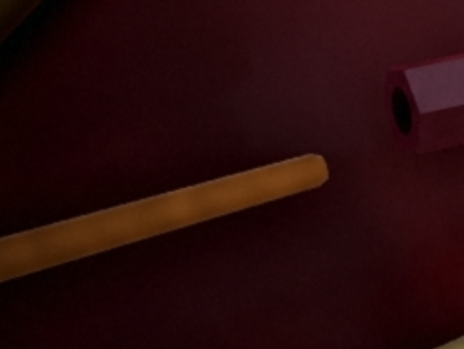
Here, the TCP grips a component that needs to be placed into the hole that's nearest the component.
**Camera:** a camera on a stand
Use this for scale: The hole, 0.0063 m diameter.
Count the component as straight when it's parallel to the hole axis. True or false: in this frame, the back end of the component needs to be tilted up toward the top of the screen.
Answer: True
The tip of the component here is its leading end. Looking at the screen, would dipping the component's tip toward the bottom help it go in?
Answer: Yes
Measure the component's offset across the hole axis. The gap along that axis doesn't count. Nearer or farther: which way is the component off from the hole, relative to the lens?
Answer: Farther
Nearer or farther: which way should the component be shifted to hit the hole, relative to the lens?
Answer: Nearer
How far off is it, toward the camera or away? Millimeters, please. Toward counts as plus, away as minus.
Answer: -4.3 mm
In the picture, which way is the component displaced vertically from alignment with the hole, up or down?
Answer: Down
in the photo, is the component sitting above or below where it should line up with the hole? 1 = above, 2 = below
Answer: 2
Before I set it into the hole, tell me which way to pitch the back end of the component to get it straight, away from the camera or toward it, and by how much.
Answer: Toward the camera by 3°
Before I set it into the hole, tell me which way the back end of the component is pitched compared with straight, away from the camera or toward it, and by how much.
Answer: Away from the camera by 3°
